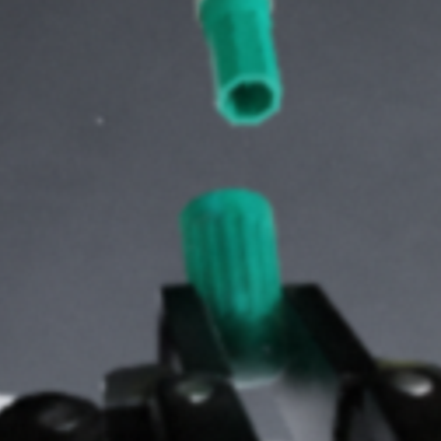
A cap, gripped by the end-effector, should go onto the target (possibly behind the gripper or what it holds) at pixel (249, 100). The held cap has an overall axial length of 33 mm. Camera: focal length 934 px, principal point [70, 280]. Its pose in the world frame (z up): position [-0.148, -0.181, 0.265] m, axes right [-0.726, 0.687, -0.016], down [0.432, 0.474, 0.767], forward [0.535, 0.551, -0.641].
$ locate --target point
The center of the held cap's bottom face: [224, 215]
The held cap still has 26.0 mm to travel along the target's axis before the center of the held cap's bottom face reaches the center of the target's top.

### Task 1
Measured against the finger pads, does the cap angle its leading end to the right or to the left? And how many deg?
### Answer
Right, 1 degree
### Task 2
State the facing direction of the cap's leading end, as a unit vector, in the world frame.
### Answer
[-0.08, -0.13, -0.99]
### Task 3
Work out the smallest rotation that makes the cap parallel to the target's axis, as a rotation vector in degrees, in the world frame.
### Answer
[8, -4, 0]
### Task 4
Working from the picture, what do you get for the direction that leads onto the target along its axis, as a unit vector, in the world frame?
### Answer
[0.00, 0.00, -1.00]
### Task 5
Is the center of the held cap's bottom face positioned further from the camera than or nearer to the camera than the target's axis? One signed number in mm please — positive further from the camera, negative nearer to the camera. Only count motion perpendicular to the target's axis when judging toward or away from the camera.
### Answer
+4.4
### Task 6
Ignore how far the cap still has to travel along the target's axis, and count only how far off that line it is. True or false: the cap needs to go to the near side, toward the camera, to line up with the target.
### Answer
True
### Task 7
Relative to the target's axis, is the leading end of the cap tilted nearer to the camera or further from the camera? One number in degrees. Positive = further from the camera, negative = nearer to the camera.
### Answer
-9
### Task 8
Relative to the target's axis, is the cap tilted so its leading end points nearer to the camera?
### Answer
Yes
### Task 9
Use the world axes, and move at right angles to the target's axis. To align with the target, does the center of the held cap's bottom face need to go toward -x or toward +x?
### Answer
-x
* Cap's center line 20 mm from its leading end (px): [236, 308]
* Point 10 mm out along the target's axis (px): [254, 133]
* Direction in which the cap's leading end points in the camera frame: [-0.02, -0.85, 0.52]
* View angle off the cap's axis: 55 degrees
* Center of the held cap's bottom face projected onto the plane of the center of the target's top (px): [212, 123]
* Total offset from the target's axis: 9.0 mm
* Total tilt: 9 degrees
